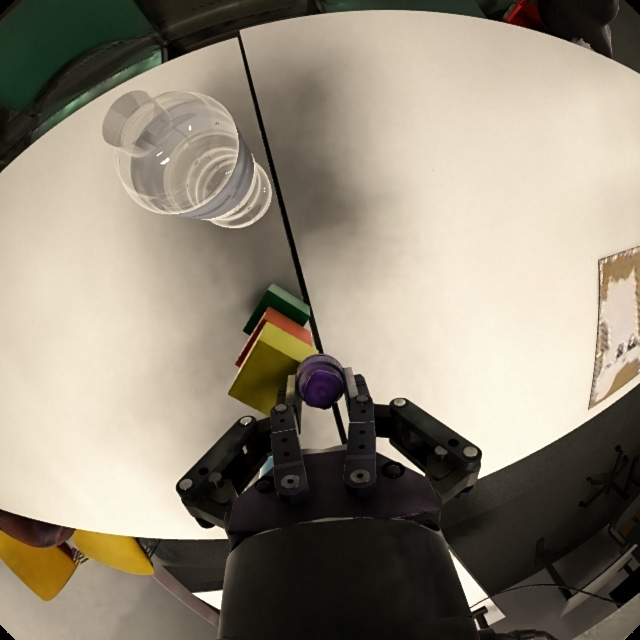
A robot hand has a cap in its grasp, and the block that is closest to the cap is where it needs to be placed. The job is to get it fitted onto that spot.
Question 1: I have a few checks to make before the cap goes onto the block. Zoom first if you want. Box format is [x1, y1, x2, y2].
[140, 210, 470, 540]
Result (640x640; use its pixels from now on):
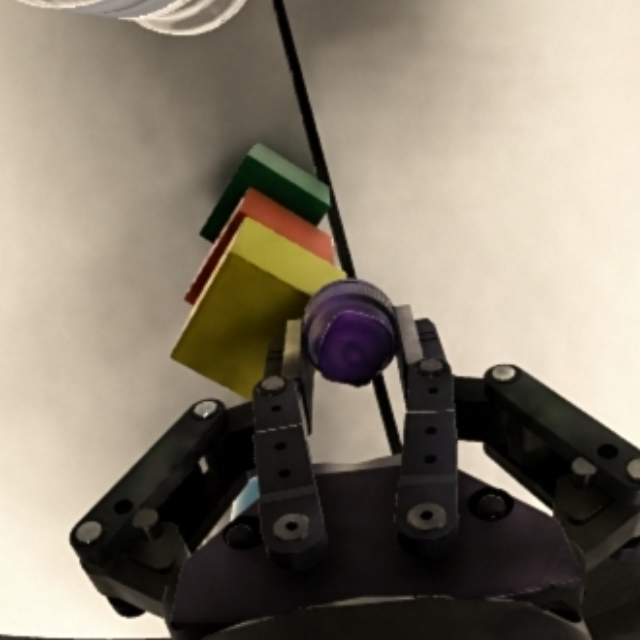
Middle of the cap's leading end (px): (349, 322)
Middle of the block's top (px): (257, 340)
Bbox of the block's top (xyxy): [168, 249, 353, 419]
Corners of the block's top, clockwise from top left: (229, 249), (353, 319), (284, 419), (168, 358)
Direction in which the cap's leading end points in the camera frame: [-0.02, -0.16, 0.99]
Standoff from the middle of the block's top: 5.5 mm
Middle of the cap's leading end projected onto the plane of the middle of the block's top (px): (349, 315)
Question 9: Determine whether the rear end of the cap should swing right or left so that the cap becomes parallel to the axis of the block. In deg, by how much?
1.8° right
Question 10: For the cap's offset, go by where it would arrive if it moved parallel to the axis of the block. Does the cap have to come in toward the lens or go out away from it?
out
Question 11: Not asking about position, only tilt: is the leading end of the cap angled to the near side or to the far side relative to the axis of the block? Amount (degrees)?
4.4° to the far side
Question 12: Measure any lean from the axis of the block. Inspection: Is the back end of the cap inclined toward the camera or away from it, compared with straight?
The back end is inclined 4.4° toward the camera.
